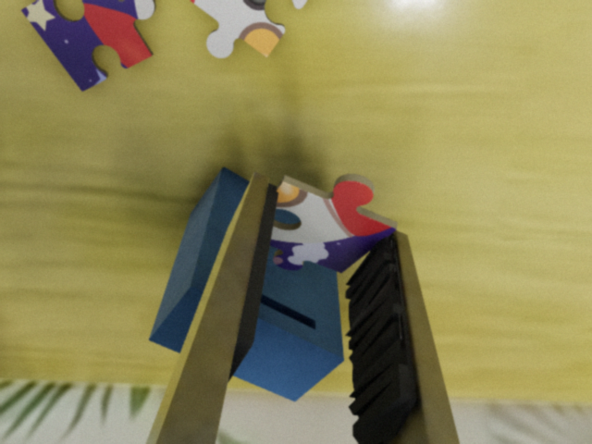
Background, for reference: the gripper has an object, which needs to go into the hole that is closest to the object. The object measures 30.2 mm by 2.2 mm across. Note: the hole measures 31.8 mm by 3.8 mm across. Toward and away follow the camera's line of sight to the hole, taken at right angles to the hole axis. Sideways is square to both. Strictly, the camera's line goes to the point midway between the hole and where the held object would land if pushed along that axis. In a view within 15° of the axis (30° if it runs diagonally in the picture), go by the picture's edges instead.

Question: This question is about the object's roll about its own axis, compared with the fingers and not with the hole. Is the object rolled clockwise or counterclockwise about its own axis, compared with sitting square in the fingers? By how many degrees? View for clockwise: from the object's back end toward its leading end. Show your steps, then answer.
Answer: Across its leading end, its midline runs from [273, 261] to [293, 269]
Square in the fingers, that would run from [273, 261] to [293, 269]
So it's rolled about 0°
Final answer: 0°

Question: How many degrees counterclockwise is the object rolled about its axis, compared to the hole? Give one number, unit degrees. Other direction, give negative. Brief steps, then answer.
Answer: Across its leading end, its midline runs from [273, 261] to [293, 269]
Matched to the hole, that would run from [273, 261] to [293, 269]
So it's rolled about 0°
Final answer: 0

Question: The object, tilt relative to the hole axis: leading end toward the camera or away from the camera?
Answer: away

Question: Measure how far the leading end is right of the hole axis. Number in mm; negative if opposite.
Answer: -6.5

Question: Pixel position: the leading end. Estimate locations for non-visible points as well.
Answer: [283, 265]

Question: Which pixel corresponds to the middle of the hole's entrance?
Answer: [274, 305]

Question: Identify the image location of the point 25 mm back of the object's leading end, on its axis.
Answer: [315, 230]

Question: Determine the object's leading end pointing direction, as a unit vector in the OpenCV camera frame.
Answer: [-0.36, 0.44, 0.82]

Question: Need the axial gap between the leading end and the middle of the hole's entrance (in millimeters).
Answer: 12.8

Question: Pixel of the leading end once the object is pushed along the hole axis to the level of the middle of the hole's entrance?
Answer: [260, 290]
